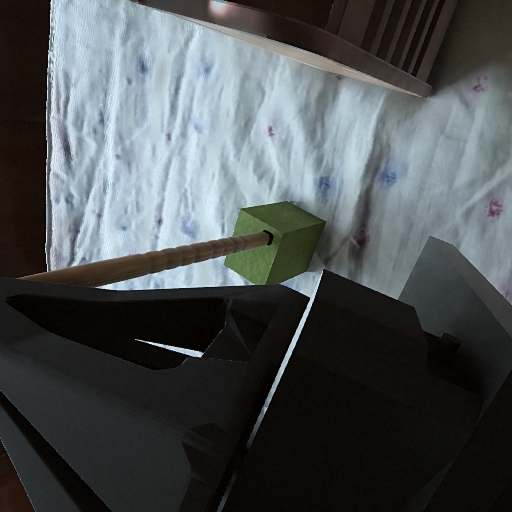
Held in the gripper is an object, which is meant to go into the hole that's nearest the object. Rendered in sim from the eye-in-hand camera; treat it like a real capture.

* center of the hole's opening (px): (267,237)
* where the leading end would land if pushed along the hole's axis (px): (266,237)
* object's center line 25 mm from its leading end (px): (241,243)
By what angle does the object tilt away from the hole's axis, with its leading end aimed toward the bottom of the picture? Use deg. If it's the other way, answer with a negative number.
1
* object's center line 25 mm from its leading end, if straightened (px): (235,246)
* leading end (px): (263,238)
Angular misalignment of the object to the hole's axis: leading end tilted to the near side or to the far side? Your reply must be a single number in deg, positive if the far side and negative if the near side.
8
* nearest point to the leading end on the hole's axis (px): (263,238)
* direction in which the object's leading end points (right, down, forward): [0.46, -0.13, 0.88]
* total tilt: 8°
